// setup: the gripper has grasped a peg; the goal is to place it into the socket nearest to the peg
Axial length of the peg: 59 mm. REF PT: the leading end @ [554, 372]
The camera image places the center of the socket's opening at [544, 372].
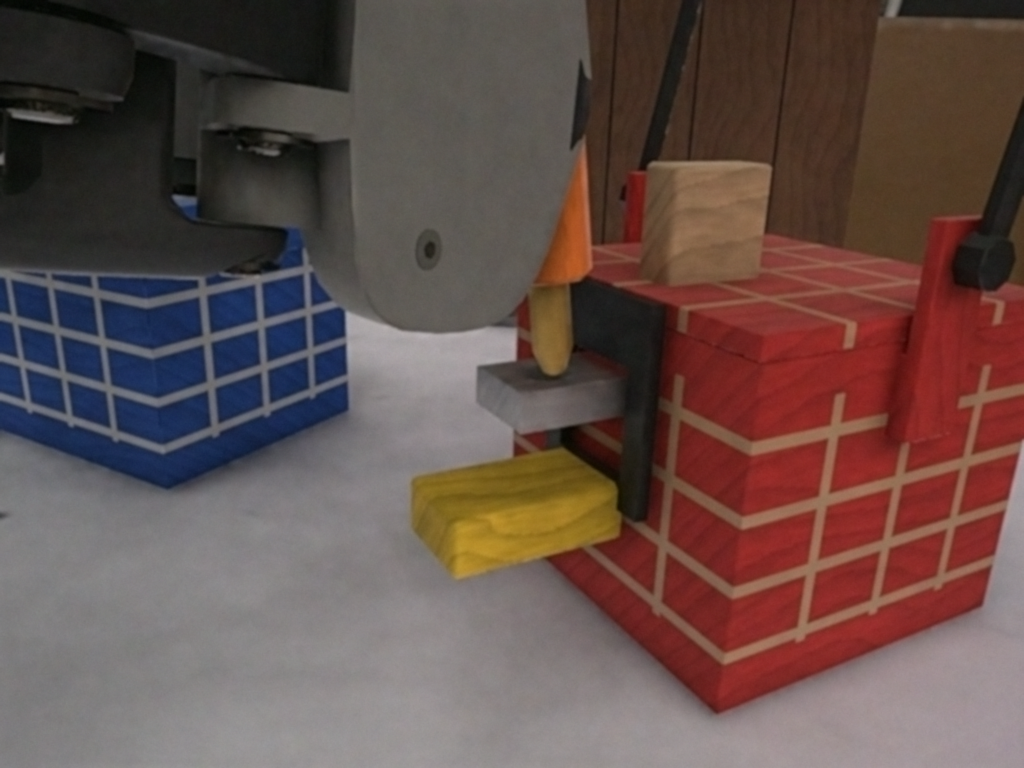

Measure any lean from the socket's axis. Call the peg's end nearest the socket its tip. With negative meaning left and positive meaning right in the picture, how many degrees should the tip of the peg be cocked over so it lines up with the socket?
-7°
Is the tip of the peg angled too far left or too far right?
Too far right
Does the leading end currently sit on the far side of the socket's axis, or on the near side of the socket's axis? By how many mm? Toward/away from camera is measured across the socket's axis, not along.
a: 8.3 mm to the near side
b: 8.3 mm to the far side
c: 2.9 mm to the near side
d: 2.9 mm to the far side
a
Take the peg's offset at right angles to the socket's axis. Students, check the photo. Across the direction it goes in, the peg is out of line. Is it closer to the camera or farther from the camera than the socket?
Closer
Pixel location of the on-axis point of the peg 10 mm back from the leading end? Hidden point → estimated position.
[549, 310]
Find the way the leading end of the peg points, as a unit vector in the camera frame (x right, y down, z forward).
[0.08, 0.95, 0.29]
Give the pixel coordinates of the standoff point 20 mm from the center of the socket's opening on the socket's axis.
[549, 254]
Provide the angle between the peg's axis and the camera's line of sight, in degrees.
74
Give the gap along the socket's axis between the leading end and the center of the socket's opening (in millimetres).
2.7
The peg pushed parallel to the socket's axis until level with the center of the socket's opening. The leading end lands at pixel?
[553, 388]
